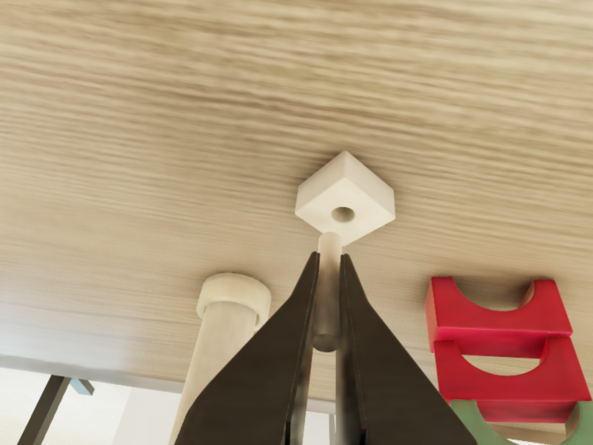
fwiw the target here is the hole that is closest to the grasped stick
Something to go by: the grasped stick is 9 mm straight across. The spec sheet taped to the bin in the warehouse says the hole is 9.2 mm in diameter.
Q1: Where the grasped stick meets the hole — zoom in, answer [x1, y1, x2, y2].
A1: [260, 170, 430, 340]
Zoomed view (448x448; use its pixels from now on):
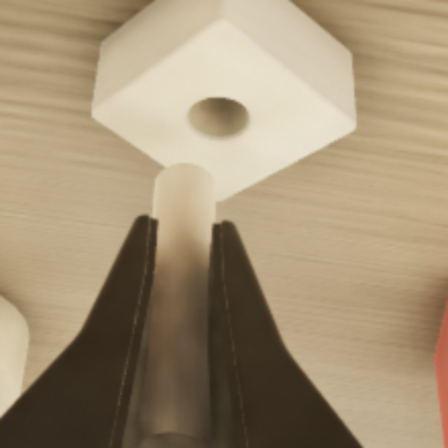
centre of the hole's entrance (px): (218,121)
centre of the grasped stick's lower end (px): (185,185)
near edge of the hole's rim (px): (219,99)
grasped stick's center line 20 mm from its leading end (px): (180,280)
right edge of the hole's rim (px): (249,122)
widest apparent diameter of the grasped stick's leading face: 61 px
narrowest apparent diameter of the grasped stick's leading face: 46 px
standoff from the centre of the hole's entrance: 10.0 mm
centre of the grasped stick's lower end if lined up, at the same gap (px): (216,171)
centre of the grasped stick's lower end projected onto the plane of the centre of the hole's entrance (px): (188,134)

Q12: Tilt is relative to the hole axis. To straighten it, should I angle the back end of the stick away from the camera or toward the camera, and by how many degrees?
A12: Away from the camera, 11 degrees

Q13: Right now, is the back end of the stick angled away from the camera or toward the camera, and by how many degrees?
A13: Toward the camera, 11 degrees

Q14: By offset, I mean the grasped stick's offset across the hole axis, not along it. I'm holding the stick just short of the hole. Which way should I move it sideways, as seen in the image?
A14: Right.

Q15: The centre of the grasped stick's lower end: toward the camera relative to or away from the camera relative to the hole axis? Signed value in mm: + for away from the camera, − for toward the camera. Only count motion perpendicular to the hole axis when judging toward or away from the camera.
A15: 3.5

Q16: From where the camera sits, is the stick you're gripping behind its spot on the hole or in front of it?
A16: Behind
